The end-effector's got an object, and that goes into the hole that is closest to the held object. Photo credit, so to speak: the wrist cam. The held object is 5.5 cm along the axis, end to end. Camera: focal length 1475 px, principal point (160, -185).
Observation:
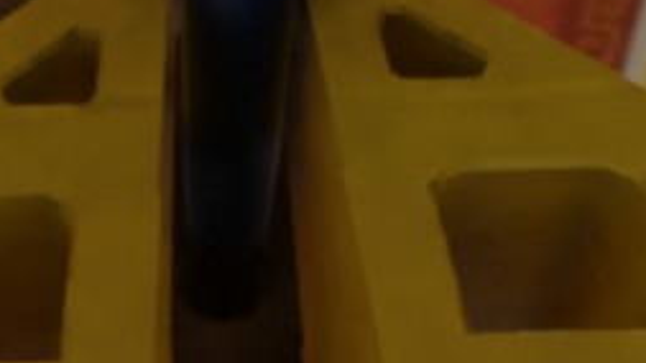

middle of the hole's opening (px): (223, 275)
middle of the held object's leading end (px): (227, 220)
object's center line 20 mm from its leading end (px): (233, 111)
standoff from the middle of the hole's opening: 2.2 mm
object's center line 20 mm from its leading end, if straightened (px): (251, 84)
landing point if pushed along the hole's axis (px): (225, 233)
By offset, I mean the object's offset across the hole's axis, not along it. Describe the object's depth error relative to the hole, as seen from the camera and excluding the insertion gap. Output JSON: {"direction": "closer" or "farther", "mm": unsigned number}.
{"direction": "farther", "mm": 3.6}
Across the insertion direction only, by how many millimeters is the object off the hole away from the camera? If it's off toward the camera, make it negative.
+3.6 mm
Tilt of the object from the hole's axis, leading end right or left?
right
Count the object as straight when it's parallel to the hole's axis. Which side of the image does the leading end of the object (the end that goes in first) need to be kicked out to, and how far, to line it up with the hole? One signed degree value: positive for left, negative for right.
3°
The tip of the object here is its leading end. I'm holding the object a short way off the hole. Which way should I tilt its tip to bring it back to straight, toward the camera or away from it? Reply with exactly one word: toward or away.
toward
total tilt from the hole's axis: 7°
